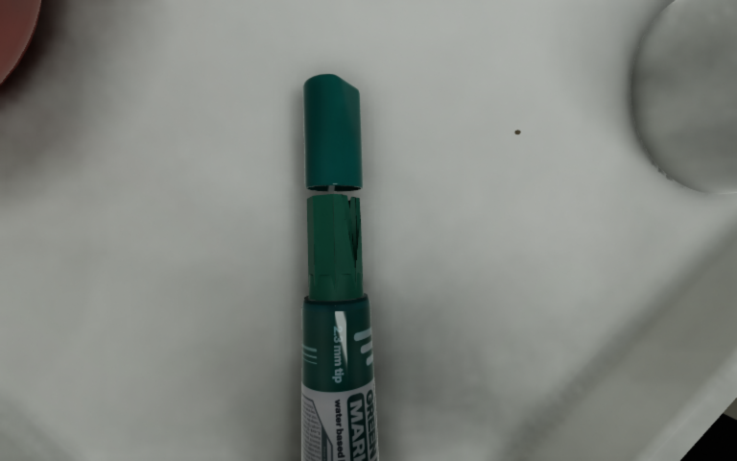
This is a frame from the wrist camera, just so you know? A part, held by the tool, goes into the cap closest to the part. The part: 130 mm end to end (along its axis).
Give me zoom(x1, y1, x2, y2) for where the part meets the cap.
zoom(130, 100, 400, 370)
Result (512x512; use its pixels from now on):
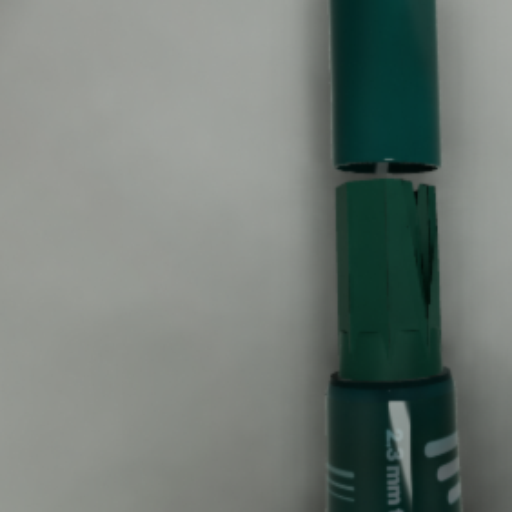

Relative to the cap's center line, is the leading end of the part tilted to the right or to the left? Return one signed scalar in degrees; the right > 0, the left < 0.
0

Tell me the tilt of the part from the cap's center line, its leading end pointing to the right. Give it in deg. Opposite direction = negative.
0

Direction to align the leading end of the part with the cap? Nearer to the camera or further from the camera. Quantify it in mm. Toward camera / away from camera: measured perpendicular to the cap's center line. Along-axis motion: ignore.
Hard to tell from this view: probably between 1 mm further and 14 mm further. I'd look again from closer, or from another side.

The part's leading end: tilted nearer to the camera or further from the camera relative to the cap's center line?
Further

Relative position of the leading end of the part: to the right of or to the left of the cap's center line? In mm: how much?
0 mm

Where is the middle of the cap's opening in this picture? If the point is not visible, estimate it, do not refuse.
(386, 168)

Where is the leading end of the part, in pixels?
(386, 187)

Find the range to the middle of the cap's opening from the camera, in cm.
9.9 cm

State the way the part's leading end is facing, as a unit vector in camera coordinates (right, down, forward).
[-0.03, -1.00, 0.06]

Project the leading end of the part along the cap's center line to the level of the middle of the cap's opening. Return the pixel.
(385, 165)

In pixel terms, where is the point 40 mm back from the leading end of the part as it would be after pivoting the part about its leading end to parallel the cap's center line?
(391, 441)

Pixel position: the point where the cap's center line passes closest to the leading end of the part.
(387, 189)
